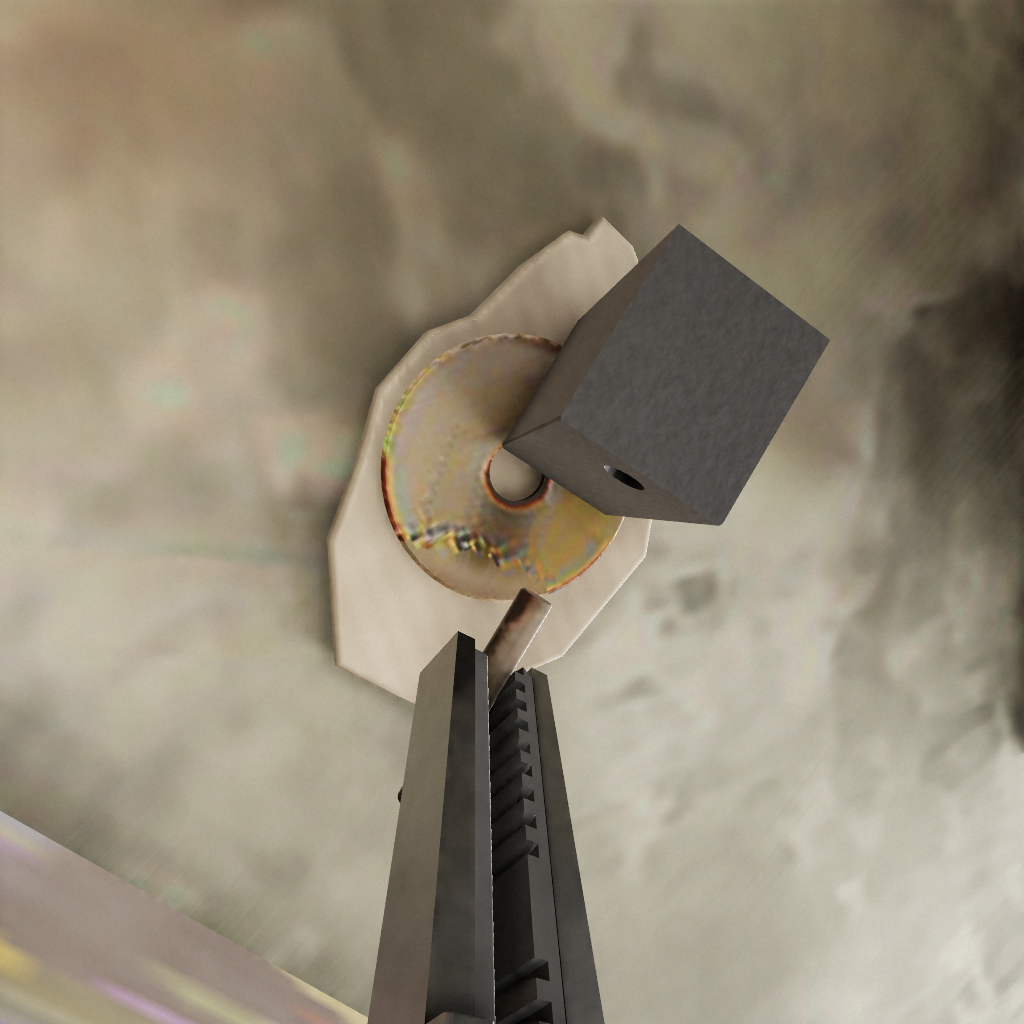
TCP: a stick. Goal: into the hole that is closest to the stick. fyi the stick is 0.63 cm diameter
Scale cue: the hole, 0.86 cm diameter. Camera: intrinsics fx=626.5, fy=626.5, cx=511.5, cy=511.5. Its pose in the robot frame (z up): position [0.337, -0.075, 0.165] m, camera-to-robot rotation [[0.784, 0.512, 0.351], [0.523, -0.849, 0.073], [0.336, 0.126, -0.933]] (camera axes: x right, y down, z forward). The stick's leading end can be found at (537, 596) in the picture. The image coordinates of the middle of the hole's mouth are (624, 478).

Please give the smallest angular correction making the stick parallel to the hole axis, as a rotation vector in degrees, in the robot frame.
[-4, 0, -2]
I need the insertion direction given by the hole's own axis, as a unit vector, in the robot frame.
[0.00, 1.00, 0.00]
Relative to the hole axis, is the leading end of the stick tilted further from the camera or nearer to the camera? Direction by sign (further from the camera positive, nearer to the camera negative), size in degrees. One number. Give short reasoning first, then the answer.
If it were straight, the stick would be seen about 91° from end-on
It's seen about 96° from end-on
Its back end leans 96 - 91 = 5° further from the camera, so its leading end points nearer to the camera
Answer: -5
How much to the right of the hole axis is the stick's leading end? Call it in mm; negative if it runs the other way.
-2.4
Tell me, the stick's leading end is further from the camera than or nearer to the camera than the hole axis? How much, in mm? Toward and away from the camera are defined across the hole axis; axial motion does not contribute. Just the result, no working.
5.0 mm nearer
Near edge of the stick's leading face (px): (536, 597)
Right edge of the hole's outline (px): (644, 490)
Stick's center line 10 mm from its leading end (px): (508, 644)
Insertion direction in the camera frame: [0.52, -0.85, 0.07]
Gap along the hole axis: 27.3 mm
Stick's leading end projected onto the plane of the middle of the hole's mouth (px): (615, 466)
